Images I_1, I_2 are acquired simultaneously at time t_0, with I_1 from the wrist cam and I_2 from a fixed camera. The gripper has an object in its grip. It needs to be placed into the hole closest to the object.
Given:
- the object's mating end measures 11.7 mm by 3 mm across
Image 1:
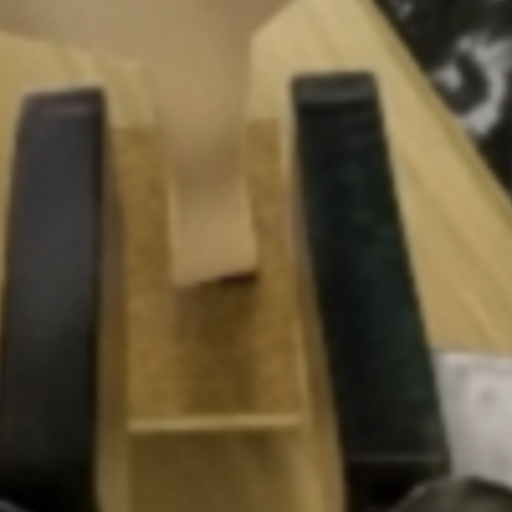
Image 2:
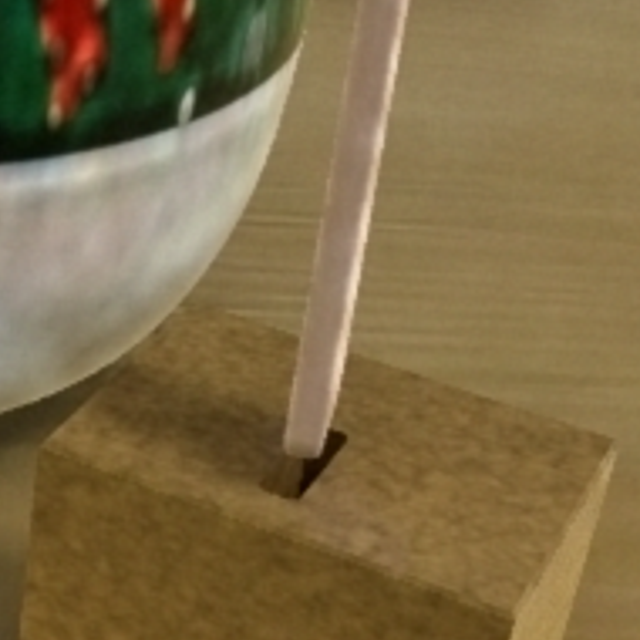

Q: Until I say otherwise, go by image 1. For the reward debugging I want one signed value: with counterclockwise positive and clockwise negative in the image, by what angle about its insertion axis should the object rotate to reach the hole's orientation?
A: -13°
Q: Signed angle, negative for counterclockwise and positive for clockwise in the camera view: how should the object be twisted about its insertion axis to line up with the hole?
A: 13°
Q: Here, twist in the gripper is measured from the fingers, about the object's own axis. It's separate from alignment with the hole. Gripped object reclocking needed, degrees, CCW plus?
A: -13°
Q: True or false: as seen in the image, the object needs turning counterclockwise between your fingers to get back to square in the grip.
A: False
